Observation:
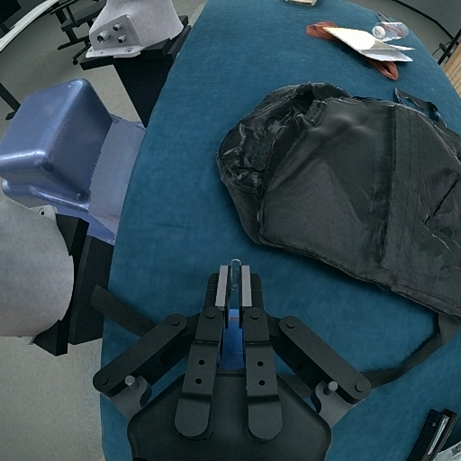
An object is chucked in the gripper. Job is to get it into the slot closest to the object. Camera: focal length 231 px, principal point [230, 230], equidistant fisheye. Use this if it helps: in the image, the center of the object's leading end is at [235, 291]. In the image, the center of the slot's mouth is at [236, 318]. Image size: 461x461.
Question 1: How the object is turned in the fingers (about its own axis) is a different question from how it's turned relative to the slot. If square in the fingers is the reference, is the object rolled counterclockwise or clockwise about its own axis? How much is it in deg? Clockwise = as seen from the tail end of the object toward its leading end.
Can't tell exactly from this view: probably between 9.0 deg clockwise and 29.0 deg counterclockwise. A closer look or another angle would help.
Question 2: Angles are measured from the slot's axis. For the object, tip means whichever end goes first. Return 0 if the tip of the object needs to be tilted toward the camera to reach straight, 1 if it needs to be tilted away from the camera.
0
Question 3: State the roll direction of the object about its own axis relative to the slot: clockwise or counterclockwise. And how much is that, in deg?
Hard to tell from this view: probably between 27.0 deg clockwise and 11.0 deg counterclockwise. A closer look or another angle would help.
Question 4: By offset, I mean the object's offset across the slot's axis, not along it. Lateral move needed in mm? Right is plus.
2.2 mm
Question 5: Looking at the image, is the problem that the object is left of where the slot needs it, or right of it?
It's left of it.
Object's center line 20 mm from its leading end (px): [235, 270]
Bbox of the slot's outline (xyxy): [229, 316, 244, 321]
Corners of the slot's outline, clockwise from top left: [229, 316], [244, 317], [244, 321], [229, 320]
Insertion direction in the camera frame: [-0.02, 0.95, 0.30]
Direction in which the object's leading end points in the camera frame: [0.01, 0.85, 0.52]
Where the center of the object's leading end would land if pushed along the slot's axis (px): [233, 320]
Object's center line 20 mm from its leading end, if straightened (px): [235, 266]
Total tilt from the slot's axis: 14.1 deg
